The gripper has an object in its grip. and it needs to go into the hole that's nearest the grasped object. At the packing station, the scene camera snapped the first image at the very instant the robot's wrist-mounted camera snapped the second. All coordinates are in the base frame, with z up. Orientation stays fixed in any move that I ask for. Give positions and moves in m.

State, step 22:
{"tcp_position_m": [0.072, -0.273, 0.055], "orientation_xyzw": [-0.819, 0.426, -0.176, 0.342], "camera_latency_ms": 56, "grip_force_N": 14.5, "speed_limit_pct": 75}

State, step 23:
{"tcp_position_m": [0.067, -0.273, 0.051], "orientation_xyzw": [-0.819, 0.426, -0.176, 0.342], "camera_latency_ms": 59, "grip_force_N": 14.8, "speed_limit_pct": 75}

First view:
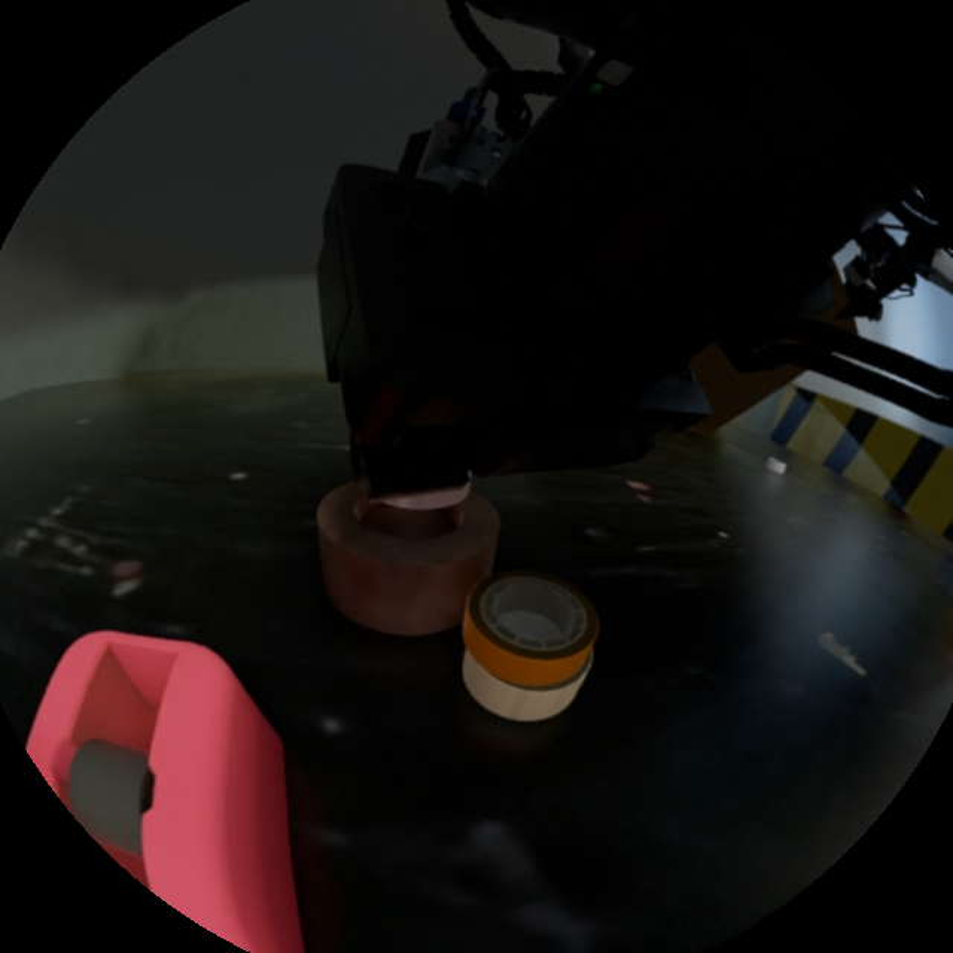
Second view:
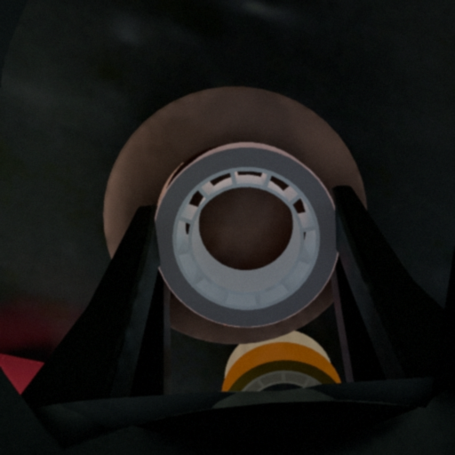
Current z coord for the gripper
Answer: 0.051 m
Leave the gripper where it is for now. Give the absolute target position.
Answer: [0.067, -0.273, 0.051]
